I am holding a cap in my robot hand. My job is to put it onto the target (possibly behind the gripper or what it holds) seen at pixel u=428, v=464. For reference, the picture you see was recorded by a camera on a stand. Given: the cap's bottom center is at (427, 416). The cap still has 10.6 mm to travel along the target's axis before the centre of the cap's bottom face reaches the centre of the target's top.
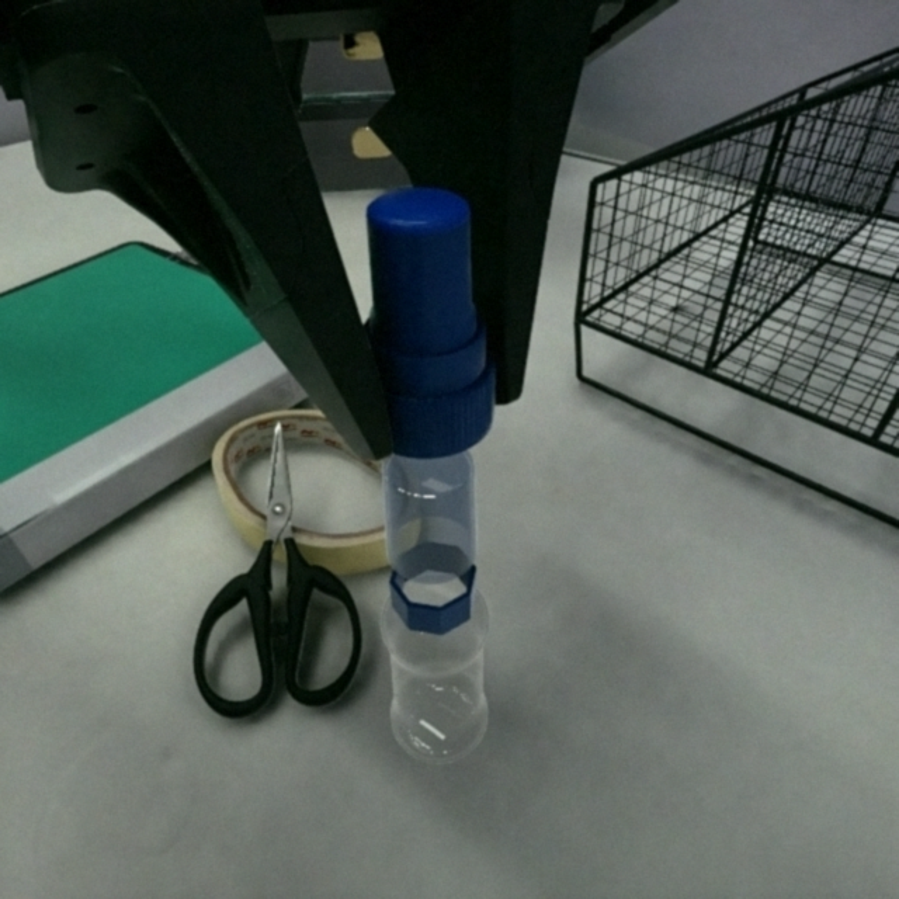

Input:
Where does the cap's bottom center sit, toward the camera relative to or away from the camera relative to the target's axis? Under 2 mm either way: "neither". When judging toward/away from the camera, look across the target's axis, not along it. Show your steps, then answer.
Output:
Bottom at (427, 416), target at (428, 464)
Gap along the axis ≈ 10.6 mm
Pushed straight on, it lands at (429, 454)
Its miss has a component of 10.0 px away from the camera
Scale that way ≈ 3.02 px/mm
Offset = 10.0 / 3.02 = 3.3 mm
Answer: away

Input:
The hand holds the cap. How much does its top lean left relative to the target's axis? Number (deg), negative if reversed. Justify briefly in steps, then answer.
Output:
Bottom at (427, 416)
30 mm back along its center line: (421, 286)
If it were straight, that would be at (422, 287)
The difference has a component of 0.7 px left
At about 5.48 px/mm, that's 0.7 / 5.48 = 0.1 mm
Its top leans asin(0.1 / 30) = 0° that way
Answer: 0

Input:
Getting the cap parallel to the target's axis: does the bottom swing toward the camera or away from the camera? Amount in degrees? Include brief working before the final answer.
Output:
If it were straight, the cap would be seen about 52° from end-on
It's seen about 52° from end-on
Its top leans 52 - 52 = 0°
Answer: 0 degrees

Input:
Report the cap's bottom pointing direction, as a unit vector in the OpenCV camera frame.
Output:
[0.02, 0.76, 0.65]
